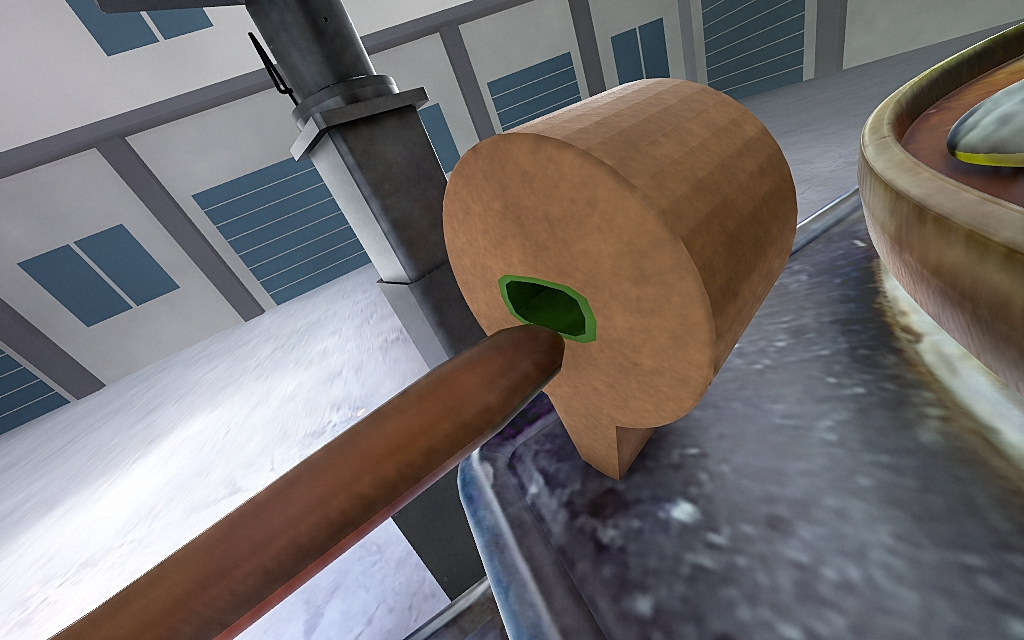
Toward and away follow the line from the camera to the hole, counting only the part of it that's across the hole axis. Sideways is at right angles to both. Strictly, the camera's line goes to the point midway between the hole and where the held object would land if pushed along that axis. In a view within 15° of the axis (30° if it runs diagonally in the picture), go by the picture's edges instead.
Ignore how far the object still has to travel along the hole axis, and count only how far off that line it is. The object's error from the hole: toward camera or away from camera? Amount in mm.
Toward camera, 9 mm.
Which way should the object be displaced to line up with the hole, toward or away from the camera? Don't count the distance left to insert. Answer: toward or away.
away
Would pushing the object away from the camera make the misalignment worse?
No
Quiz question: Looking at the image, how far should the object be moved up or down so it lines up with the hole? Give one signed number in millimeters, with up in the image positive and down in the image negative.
+5 mm
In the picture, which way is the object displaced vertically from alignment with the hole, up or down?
Down
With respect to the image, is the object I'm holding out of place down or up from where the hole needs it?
down
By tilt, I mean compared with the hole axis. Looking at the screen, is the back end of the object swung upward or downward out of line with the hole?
upward
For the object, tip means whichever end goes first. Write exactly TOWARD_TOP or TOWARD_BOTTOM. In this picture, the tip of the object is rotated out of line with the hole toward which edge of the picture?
TOWARD_BOTTOM
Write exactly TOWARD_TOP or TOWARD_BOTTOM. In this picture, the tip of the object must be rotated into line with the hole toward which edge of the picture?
TOWARD_TOP
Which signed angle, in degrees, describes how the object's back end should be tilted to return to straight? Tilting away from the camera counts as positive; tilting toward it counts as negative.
+3°
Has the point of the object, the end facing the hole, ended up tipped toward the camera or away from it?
Away from it
